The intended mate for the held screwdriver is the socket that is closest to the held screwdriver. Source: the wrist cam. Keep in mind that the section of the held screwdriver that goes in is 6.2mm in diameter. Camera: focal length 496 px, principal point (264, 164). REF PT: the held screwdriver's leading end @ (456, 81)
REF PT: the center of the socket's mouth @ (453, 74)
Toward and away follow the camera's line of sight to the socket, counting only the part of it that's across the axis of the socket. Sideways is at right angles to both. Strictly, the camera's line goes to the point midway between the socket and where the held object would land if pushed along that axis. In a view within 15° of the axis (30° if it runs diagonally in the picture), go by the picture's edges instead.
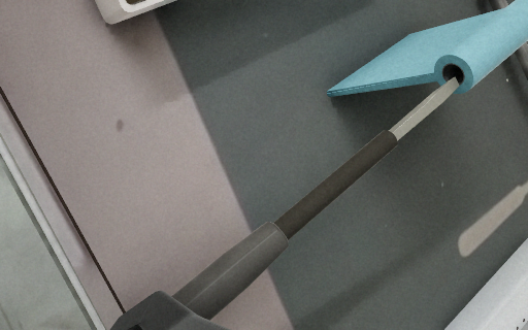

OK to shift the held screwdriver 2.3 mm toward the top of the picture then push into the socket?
Not yet. Tilt the held screwdriver's tail end 15 degrees to the near side, pivoting on its leading end. Then make that move, and guide it straight in.

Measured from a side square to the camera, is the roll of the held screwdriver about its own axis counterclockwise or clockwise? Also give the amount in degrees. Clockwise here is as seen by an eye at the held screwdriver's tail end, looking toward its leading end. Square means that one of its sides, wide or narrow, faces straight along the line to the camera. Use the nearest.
26 degrees clockwise
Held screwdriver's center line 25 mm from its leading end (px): (399, 130)
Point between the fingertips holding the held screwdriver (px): (158, 324)
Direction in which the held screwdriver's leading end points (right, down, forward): [0.76, -0.62, 0.20]

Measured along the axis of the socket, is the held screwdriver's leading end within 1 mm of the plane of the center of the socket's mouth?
Yes
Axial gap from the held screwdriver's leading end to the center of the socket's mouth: 0.8 mm
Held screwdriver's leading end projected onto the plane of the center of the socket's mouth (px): (458, 80)
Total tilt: 15 degrees
